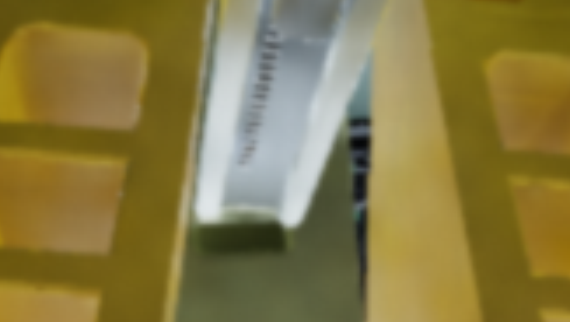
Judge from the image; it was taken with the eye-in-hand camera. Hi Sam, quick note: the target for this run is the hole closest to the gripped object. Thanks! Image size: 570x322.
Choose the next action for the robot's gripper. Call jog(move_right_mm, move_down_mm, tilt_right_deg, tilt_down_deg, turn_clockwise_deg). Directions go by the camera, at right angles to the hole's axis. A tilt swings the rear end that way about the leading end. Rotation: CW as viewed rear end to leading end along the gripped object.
jog(0.3, 0.0, -1, 6, -8)
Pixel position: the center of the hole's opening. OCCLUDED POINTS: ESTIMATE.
[243, 229]
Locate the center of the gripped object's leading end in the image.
[249, 200]
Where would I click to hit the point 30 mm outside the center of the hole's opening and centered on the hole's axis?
[253, 189]
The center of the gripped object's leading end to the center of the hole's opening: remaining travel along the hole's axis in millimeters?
Can't tell exactly from nearly end-on: roughly 4 to 26 mm. A look from the side would help.
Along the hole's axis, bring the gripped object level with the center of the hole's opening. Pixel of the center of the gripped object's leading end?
[241, 229]
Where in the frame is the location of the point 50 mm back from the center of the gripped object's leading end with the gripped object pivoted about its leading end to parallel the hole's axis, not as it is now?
[274, 104]
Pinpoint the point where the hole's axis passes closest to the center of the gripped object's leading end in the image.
[251, 199]
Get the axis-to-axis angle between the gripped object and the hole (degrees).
6°
